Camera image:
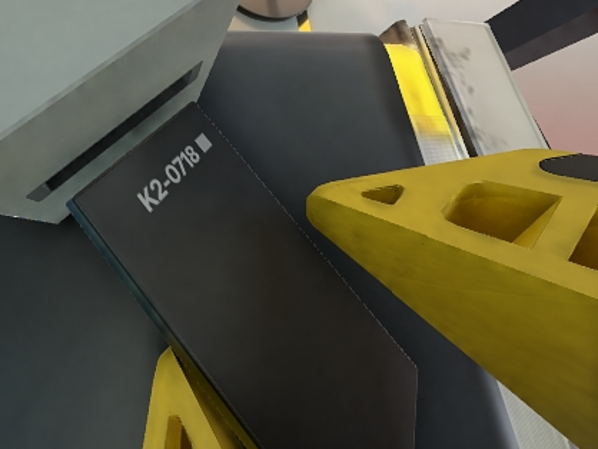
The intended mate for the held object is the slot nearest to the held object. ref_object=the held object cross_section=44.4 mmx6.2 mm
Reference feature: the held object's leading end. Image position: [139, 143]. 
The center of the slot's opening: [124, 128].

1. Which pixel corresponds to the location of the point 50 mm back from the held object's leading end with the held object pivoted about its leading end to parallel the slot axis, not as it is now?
[305, 334]

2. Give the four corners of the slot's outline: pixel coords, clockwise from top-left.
[40, 186], [193, 68], [187, 84], [51, 191]

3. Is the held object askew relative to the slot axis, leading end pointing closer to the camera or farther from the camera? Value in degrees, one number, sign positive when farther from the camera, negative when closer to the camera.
-12

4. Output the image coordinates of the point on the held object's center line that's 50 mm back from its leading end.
[276, 315]

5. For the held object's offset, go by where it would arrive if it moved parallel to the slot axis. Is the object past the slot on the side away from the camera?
No

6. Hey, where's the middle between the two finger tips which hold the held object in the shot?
[247, 271]

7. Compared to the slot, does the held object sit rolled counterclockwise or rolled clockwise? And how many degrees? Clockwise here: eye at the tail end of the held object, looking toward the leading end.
Clockwise, 24°

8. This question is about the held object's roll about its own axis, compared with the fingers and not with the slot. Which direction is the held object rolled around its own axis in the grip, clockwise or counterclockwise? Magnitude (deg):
Clockwise, 24°

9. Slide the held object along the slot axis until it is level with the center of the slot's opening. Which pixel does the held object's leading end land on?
[123, 125]
